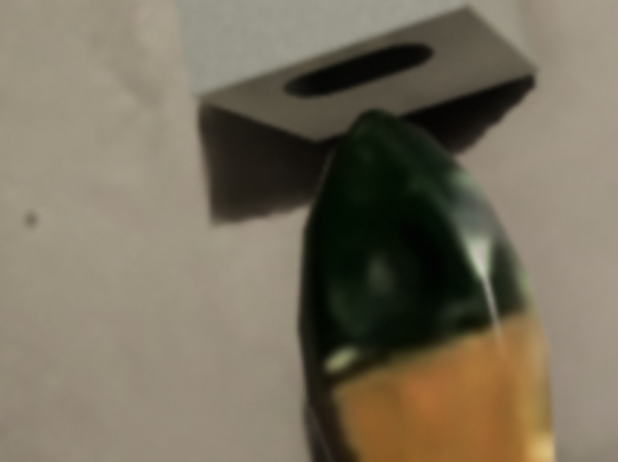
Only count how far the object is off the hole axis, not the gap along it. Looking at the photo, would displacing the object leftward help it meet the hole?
Yes
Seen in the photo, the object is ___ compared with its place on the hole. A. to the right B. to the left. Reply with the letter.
A
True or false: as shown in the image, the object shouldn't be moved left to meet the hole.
False
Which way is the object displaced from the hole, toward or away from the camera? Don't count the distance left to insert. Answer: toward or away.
away
